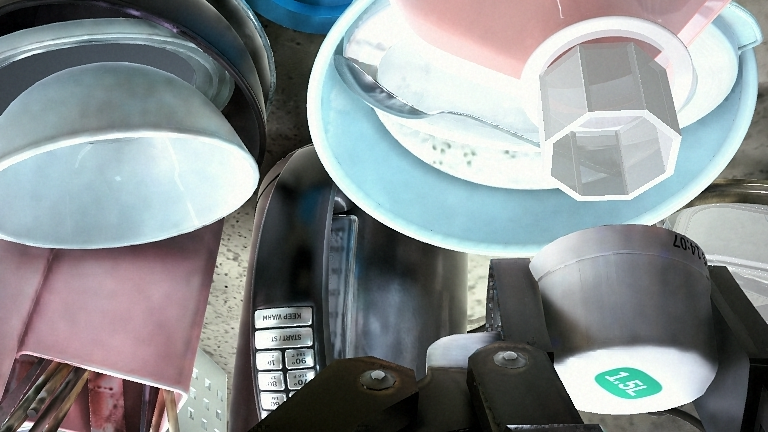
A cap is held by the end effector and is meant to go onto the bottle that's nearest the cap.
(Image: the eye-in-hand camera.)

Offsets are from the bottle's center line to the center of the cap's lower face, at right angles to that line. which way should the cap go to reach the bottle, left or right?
right
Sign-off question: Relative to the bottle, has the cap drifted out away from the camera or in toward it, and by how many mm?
Out away from the camera, 11 mm
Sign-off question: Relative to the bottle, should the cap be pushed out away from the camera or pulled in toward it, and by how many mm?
In toward the camera, 11 mm
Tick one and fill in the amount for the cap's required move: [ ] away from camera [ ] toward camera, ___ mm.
Toward camera, 11 mm
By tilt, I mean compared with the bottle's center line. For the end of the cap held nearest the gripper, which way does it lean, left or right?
left
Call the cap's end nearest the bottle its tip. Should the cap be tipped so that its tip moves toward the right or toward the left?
Its tip should move toward the left.
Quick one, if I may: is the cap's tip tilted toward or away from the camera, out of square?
Toward
